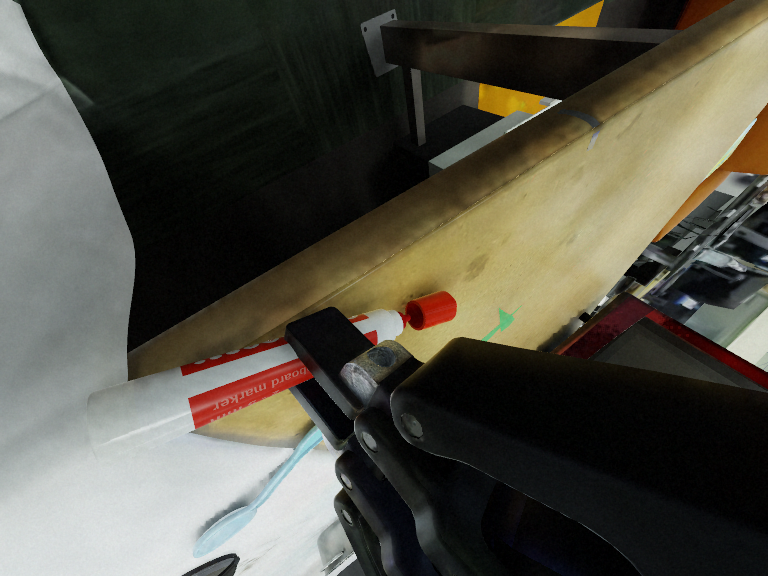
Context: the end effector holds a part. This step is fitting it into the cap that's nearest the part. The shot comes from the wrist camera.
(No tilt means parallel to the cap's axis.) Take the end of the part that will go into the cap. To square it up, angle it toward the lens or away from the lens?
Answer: Toward the lens
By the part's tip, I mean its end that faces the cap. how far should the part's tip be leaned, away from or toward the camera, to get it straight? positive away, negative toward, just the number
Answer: -7°
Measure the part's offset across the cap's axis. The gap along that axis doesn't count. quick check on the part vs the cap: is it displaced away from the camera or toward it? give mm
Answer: toward the camera, 4 mm
